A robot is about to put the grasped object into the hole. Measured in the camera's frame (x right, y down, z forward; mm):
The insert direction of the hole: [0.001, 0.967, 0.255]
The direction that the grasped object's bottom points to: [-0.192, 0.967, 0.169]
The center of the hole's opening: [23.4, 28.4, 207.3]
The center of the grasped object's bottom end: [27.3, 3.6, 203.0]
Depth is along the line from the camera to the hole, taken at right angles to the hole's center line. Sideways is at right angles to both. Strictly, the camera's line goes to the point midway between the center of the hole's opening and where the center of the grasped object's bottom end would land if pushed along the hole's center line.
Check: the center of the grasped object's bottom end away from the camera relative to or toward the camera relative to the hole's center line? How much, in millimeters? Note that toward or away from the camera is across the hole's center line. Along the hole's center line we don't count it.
Away, 2.6 mm
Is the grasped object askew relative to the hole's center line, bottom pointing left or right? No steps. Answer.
Left
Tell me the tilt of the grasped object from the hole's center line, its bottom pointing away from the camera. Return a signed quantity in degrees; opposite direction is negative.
-6
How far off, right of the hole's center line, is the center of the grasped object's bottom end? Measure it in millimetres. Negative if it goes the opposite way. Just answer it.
+3.7
